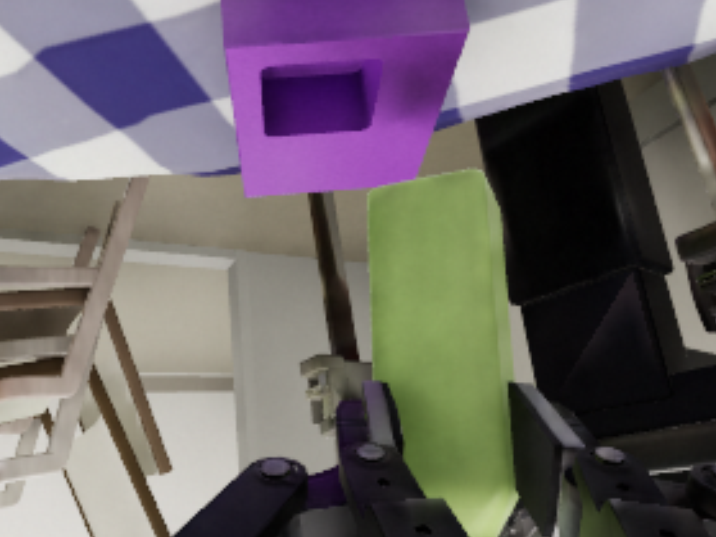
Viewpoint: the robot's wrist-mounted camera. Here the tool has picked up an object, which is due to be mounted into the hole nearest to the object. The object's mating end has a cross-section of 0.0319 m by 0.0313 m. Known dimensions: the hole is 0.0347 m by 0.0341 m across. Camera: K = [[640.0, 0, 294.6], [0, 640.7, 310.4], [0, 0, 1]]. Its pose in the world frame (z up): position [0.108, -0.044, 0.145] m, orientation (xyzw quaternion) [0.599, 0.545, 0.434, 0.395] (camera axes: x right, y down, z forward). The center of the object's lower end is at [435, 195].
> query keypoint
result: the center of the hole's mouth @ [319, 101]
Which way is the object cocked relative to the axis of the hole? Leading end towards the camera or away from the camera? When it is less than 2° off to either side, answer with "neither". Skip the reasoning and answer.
Towards
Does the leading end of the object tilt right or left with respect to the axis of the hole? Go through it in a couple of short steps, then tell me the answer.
Leading end at [435, 195]
50 mm back along its center line: [445, 370]
If it were straight, that would be at [465, 366]
The difference has a component of 19.0 px left
At about 3.89 px/mm, that's 19.0 / 3.89 = 4.9 mm
Its back end leans asin(4.9 / 50) = 6° that way, so its leading end points right
So: Right
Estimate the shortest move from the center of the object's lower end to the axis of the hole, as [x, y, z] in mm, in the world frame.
[-0.9, -29.5, 0.0]
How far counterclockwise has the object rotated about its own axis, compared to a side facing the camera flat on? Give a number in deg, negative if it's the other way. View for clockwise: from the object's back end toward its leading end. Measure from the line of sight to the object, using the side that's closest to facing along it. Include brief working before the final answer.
Across its leading end, its midline runs from [383, 204] to [490, 185]
Square to the camera, that would run from [380, 200] to [491, 189]
So it's rolled about 12° counterclockwise
So: 12
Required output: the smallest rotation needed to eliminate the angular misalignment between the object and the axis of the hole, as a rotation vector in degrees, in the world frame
[-5, -5, 0]
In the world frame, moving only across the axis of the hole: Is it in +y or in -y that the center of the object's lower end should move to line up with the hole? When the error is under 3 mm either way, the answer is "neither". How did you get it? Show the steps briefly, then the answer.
Move right ≈ -28.9 mm, along [-0.17, 0.99, 0.00]
Move away from the camera ≈ -5.8 mm, along [0.99, 0.17, 0.00]
y: -28.9 × 0.99 + -5.8 × 0.17 = -29.6 mm
So: -y
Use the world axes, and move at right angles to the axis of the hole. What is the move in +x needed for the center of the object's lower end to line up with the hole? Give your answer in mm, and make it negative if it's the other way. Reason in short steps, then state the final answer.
Move right ≈ -28.9 mm, along [-0.17, 0.99, 0.00]
Move away from the camera ≈ -5.8 mm, along [0.99, 0.17, 0.00]
x: -28.9 × -0.17 + -5.8 × 0.99 = -0.8 mm
So: -0.8
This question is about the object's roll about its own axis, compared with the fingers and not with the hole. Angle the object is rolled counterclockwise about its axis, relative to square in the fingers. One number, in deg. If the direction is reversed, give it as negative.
24
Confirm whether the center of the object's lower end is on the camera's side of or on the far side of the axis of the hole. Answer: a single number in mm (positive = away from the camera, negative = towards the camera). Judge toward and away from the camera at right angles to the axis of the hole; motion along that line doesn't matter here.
5.8
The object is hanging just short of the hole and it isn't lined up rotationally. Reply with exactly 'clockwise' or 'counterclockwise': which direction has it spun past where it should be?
counterclockwise
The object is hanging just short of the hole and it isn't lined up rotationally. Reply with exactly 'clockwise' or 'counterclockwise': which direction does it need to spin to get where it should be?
clockwise
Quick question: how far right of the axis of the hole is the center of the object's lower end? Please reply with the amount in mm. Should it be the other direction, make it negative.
28.9
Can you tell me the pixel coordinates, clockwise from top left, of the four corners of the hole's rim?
[259, 66], [385, 58], [370, 130], [264, 137]
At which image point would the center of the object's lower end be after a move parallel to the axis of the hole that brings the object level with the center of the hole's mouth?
[417, 93]
